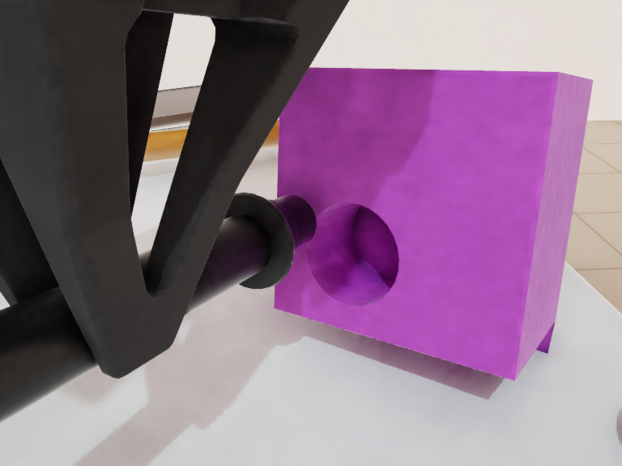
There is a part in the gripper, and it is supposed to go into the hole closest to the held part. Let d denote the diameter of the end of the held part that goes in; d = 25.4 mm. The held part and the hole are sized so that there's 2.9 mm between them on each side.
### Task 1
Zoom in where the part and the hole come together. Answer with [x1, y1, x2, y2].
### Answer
[150, 80, 480, 410]
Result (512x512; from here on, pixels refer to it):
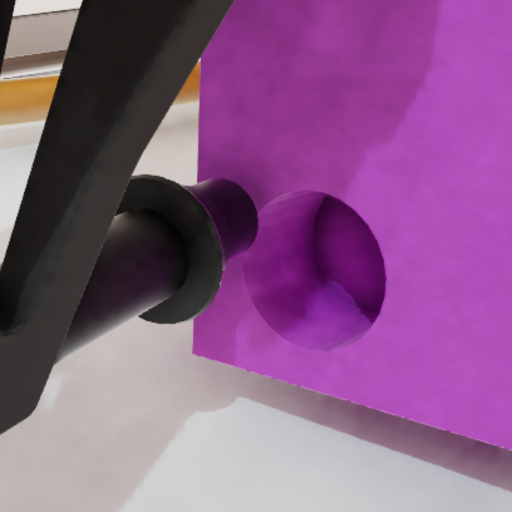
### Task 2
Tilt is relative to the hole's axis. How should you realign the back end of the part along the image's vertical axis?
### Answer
Tilt it up
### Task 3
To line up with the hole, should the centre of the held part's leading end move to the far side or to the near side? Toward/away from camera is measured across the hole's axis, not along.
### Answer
near side
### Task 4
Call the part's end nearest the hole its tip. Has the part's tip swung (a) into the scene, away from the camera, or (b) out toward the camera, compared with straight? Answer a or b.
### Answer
a
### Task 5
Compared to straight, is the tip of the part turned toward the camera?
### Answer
No
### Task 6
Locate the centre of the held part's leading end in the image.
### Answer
[224, 216]
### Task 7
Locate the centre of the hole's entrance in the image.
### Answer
[310, 271]
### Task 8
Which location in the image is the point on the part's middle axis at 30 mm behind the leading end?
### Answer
[128, 263]
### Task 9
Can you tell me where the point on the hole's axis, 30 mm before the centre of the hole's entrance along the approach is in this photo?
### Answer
[218, 310]
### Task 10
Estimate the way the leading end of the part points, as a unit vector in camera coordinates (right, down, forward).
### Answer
[0.47, -0.26, 0.84]
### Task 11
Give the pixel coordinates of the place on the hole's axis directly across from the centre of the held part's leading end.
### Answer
[278, 285]
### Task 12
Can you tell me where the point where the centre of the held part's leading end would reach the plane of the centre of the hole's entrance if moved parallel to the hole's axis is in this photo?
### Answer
[258, 207]
